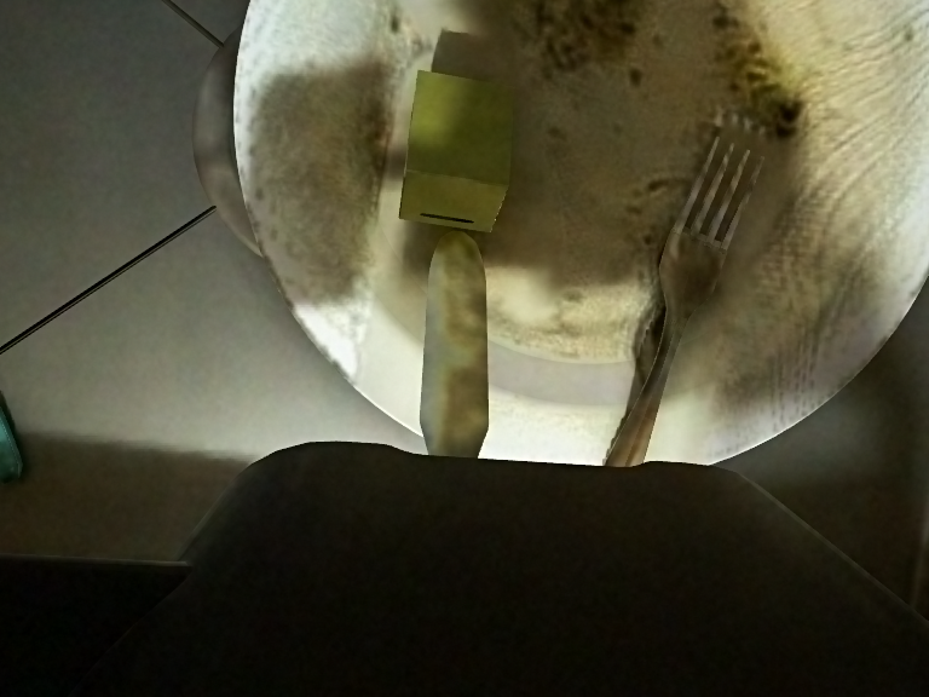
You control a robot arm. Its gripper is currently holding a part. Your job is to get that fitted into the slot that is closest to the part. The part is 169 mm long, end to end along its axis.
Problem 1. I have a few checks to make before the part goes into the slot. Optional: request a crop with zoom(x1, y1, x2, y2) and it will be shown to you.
zoom(320, 170, 610, 460)
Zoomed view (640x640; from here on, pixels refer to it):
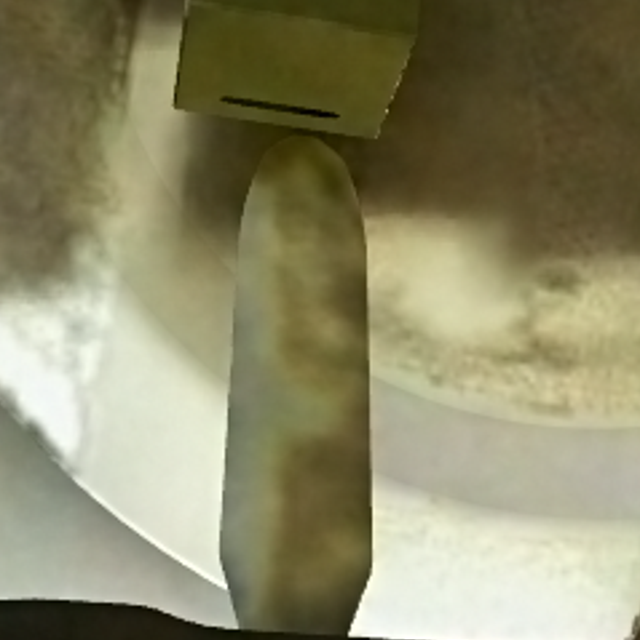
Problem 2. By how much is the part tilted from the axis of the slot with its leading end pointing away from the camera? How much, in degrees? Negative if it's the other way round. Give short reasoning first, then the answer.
If it were straight, the part would be seen about 59° from end-on
It's seen about 38° from end-on
Its tail end leans 59 - 38 = 21° toward the camera, so its leading end points away from the camera
Answer: +21
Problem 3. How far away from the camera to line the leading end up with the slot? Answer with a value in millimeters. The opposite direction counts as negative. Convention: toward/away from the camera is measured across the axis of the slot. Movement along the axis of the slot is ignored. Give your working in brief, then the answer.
Leading end at (306, 137), slot at (280, 107)
Gap along the axis ≈ 10.8 mm
Pushed straight in, it lands at (311, 75)
Its miss has a component of 35.0 px toward the camera
Scale that way ≈ 3.54 px/mm
Offset = 35.0 / 3.54 = 9.9 mm
Answer: +9.9
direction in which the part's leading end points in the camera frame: [0.02, -0.74, 0.67]
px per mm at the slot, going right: 6.4
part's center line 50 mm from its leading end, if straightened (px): (279, 454)
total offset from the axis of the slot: 10.8 mm
